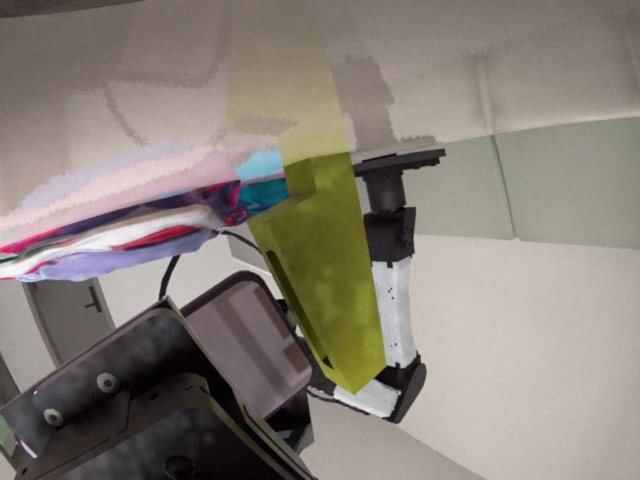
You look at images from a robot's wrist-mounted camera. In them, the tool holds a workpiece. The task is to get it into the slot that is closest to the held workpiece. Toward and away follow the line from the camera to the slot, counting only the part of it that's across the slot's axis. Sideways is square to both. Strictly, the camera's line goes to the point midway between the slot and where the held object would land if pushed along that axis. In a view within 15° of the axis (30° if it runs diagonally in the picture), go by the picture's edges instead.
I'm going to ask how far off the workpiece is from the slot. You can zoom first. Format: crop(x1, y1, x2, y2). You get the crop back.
crop(130, 230, 350, 450)
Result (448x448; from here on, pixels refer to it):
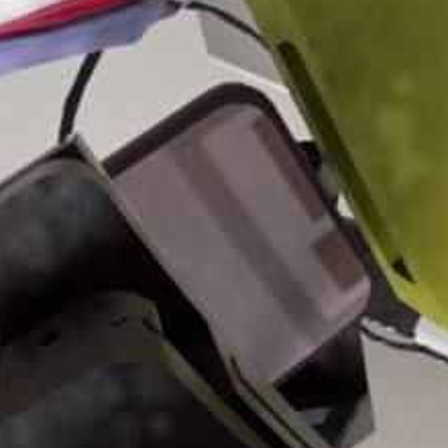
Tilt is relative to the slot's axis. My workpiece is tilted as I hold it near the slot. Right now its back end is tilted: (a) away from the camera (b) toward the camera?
a
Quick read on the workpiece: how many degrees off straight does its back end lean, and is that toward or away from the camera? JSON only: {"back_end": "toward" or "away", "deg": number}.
{"back_end": "away", "deg": 2.1}
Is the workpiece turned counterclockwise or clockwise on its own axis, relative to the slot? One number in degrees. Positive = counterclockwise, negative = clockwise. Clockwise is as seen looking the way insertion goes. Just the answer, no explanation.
2.0
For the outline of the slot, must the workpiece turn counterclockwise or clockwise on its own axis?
clockwise
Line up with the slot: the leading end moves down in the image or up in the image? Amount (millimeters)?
0.3 mm down
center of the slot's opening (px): (349, 173)
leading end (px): (322, 190)
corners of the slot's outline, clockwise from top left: (272, 38), (295, 43), (417, 287), (391, 270)
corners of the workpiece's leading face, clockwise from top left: (252, 82), (265, 86), (386, 284), (370, 272)
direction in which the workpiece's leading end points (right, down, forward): [0.75, -0.51, 0.42]
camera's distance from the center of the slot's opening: 17.1 cm
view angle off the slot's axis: 73.8 deg
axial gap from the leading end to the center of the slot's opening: 8.7 mm
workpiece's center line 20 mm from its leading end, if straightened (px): (260, 233)
